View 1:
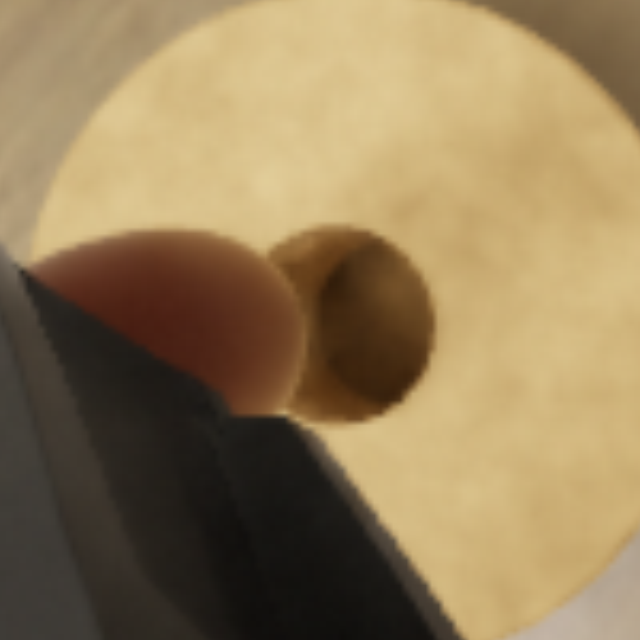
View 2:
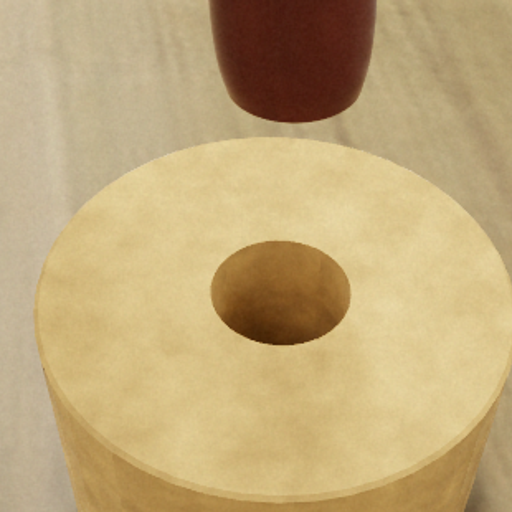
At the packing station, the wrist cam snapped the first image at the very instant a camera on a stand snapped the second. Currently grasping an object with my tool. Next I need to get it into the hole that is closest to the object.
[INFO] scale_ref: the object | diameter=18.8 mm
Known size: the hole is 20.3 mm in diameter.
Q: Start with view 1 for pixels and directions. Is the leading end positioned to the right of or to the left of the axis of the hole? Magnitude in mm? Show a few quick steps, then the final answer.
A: Leading end at [212, 335], hole at [333, 325]
Gap along the axis ≈ 35.0 mm
Pushed straight in, it lands at [317, 329]
Its miss has a component of 16.2 px left
Scale that way ≈ 9.72 px/mm
Offset = 16.2 / 9.72 = 1.7 mm
Answer: left, 1.7 mm

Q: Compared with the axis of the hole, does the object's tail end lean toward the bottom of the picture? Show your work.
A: Leading end at [212, 335]
10 mm back along its center line: [167, 348]
If it were straight, that would be at [172, 337]
The difference has a component of 10.9 px toward the bottom of the picture
At about 12.92 px/mm, that's 10.9 / 12.92 = 0.8 mm
Its tail end leans asin(0.8 / 10) = 5° that way, so its leading end points toward the top of the picture
Answer: yes

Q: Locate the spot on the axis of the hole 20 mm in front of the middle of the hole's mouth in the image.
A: [280, 328]

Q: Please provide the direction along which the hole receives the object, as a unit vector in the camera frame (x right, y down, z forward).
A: [0.41, 0.03, 0.91]

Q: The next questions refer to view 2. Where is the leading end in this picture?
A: [294, 87]

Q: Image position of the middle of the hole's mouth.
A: [281, 290]

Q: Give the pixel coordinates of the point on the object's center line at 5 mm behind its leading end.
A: [293, 49]

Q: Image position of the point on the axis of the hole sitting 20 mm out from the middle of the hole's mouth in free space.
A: [285, 188]

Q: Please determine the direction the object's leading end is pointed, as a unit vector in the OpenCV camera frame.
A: [-0.04, 0.70, 0.72]

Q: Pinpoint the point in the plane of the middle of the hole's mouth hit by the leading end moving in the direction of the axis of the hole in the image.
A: [285, 282]

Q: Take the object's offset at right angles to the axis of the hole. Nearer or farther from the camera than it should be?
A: farther

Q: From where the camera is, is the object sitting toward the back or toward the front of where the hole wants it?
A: back
